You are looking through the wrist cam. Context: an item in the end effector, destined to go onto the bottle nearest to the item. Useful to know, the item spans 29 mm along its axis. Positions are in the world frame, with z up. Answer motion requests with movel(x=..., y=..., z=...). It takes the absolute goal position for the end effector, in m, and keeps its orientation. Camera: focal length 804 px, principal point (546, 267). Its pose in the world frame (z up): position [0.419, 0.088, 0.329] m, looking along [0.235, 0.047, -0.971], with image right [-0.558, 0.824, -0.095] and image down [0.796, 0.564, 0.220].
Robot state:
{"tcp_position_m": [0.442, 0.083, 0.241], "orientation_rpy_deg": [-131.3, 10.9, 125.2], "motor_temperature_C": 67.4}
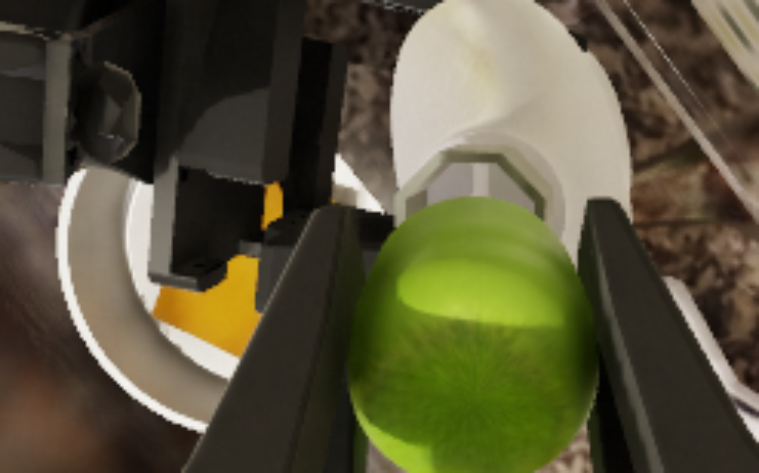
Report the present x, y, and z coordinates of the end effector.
[0.442, 0.083, 0.241]
